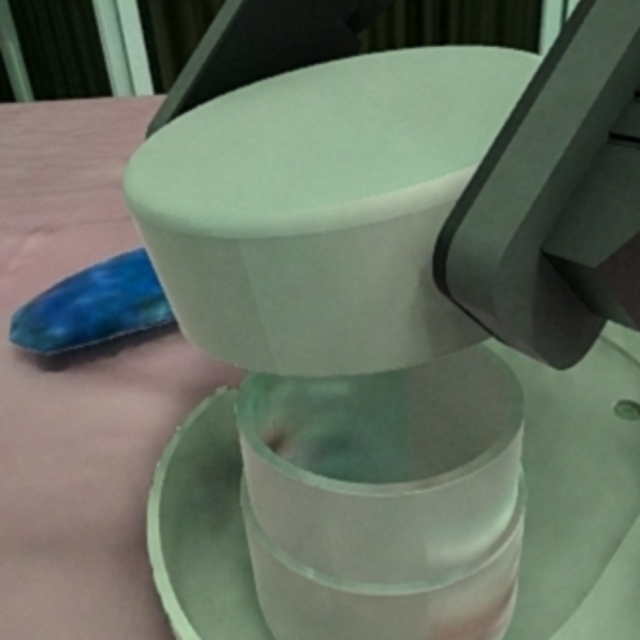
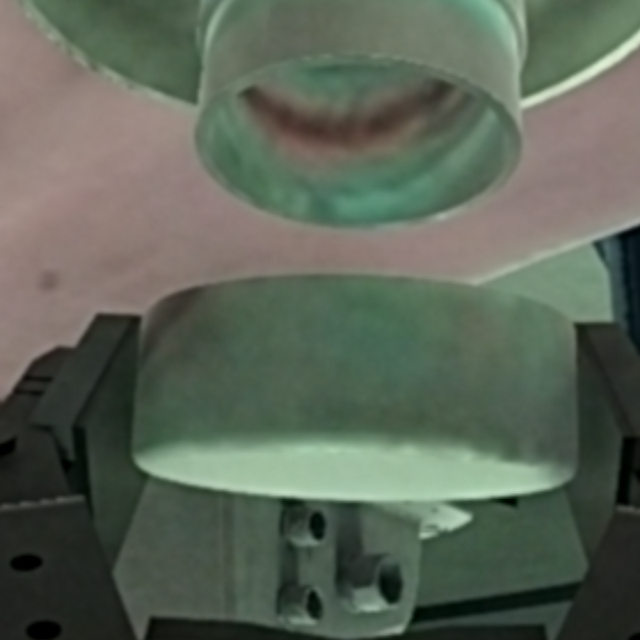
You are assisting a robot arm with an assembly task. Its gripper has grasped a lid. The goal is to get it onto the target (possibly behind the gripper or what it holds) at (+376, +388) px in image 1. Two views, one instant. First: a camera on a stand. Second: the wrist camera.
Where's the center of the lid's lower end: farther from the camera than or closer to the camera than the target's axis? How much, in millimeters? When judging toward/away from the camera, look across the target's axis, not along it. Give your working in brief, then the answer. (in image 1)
Image 1: leading end at (363, 244), target at (376, 388)
Image 2: leading end at (358, 333), target at (358, 154)
Let g be the gap along the axis, d the offset away from image 1's camera, and s the offset to the right in image 1
s ≈ -1.0 mm
In image 1 it looks 19.8 mm out along the axis: 0.8 g + 0.6 d = 19.8
In image 2 it looks 23.1 mm out along the axis: 0.85 g - 0.33 d - 0.4 s = 23.1
Solving: g = 26.0 mm, d = -1.7 mm
Answer: 1.7 mm closer
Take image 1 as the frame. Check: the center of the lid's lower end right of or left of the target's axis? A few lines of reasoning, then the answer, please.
Leading end at (363, 244), target at (376, 388)
Gap along the axis ≈ 25.9 mm
Pushed straight on, it lands at (370, 394)
Its miss has a component of 6.3 px left
Scale that way ≈ 6.3 px/mm
Offset = 6.3 / 6.3 = 1.0 mm
Answer: Left
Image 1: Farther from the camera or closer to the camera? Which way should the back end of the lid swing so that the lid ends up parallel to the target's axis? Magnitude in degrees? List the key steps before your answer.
Leading end at (363, 244)
10 mm back along its center line: (350, 178)
If it were straight, that would be at (359, 174)
The difference has a component of 2.2 px closer to the camera
At about 2.32 px/mm, that's 2.2 / 2.32 = 0.9 mm
Its back end leans asin(0.9 / 10) = 5° that way, so its leading end points farther from the camera
Answer: 5 degrees farther
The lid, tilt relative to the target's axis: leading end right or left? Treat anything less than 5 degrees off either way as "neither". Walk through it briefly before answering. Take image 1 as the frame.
Leading end at (363, 244)
10 mm back along its center line: (350, 178)
If it were straight, that would be at (359, 174)
The difference has a component of 9.3 px left
At about 7.64 px/mm, that's 9.3 / 7.64 = 1.2 mm
Its back end leans asin(1.2 / 10) = 7° that way, so its leading end points right
Answer: Right
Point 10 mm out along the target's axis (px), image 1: (374, 335)
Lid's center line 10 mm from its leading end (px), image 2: (356, 409)
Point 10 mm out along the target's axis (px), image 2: (356, 218)
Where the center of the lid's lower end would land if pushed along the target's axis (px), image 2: (363, 161)
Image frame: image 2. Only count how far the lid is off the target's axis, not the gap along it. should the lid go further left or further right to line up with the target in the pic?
further left
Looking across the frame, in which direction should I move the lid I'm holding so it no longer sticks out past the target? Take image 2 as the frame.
To the left.
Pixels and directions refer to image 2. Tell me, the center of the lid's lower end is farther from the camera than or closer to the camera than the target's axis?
Farther
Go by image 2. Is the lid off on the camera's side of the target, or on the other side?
the other side
